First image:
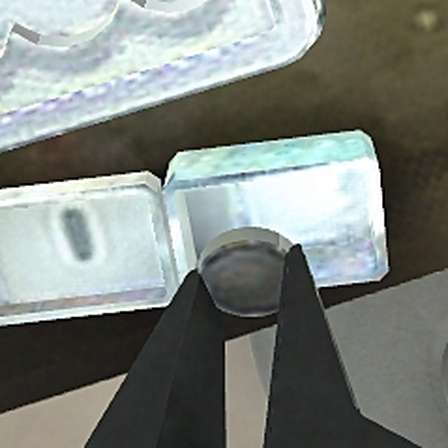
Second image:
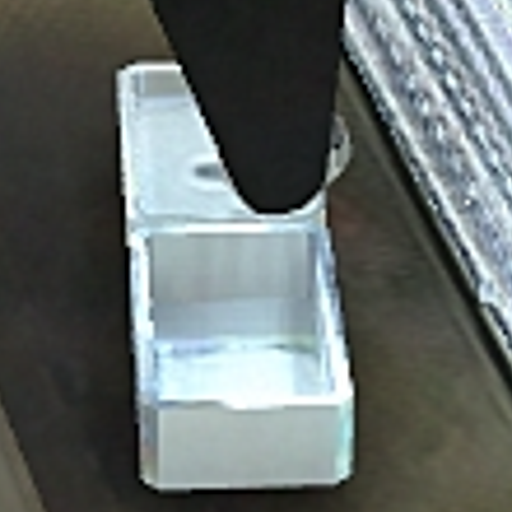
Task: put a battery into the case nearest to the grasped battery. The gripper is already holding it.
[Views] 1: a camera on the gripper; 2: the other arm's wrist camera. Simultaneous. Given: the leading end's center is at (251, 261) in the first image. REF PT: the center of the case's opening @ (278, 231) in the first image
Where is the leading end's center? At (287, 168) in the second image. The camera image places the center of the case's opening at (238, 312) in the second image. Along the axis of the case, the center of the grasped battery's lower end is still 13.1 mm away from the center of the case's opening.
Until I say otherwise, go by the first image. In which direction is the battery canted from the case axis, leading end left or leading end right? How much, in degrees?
0°
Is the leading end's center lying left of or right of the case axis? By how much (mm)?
3.2 mm left
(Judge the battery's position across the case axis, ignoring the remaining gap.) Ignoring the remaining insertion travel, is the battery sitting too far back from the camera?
No.
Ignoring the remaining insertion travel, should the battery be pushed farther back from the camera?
Yes.
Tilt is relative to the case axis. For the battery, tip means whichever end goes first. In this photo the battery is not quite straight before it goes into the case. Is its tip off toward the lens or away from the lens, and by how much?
Toward the lens, 12°
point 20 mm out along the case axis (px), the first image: (280, 329)
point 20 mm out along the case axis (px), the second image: (239, 119)
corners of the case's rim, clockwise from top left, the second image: (144, 234), (314, 229), (337, 394), (156, 400)
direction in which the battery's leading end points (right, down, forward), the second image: [0.20, 0.88, 0.43]
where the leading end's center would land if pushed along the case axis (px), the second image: (285, 293)
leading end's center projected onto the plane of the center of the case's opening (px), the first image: (253, 204)
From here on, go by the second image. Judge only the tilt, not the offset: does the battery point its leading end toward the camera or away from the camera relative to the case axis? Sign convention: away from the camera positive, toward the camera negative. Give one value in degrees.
-1
